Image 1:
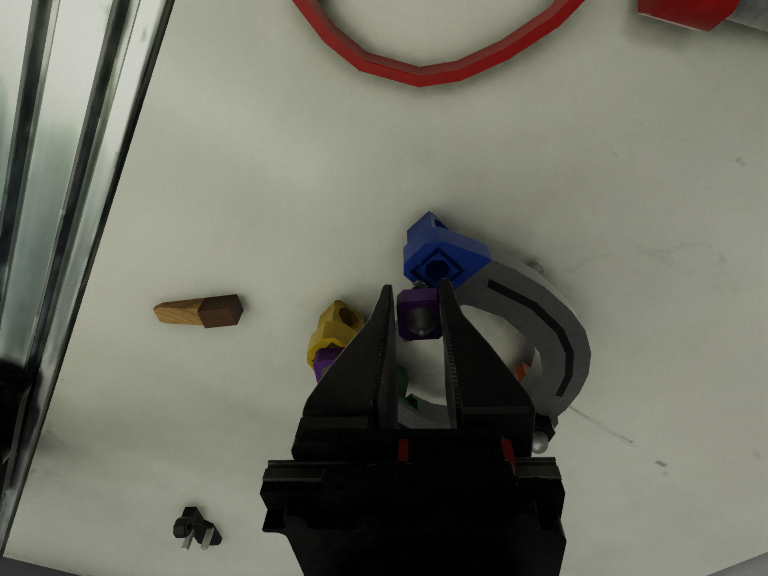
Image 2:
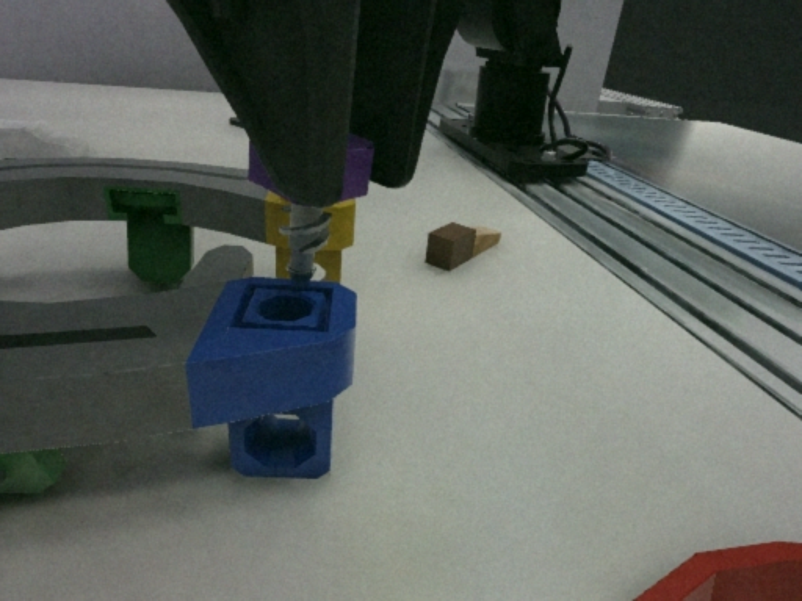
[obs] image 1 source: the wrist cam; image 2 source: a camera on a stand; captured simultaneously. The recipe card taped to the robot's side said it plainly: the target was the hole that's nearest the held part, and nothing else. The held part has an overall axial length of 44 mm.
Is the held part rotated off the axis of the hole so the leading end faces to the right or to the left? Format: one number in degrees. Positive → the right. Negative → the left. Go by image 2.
-4.2
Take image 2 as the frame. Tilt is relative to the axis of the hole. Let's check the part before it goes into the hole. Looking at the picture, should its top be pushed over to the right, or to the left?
Left
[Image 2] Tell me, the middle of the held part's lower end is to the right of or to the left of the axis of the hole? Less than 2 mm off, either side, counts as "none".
right
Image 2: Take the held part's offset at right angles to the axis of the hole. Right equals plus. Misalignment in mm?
4 mm
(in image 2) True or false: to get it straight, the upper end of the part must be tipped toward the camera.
False
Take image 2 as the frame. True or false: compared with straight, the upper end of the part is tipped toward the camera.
True
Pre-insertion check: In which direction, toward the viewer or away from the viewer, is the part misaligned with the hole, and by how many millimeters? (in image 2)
Away from the viewer, 11 mm
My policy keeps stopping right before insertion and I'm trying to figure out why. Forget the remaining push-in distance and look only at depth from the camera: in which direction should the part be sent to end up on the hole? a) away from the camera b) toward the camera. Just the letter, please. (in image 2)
b
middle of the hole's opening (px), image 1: (437, 271)
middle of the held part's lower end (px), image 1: (419, 283)
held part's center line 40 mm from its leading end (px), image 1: (421, 328)
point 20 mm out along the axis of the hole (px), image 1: (441, 294)
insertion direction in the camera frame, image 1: [0.02, -0.57, 0.82]
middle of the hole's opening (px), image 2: (284, 305)
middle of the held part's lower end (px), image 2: (300, 277)
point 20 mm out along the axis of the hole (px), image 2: (284, 220)
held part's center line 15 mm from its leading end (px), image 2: (305, 220)
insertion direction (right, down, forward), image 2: [-0.09, 0.88, 0.47]
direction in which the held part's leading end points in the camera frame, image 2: [-0.18, 0.85, 0.50]
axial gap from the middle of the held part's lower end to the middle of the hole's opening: 2 mm
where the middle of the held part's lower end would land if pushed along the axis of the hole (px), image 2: (300, 283)
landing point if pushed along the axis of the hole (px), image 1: (418, 282)
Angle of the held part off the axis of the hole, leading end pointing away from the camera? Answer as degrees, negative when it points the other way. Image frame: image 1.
5.2
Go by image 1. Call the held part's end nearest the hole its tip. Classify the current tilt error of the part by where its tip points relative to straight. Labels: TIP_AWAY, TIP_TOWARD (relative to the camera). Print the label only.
TIP_AWAY
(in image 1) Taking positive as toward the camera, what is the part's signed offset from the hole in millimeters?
-5 mm
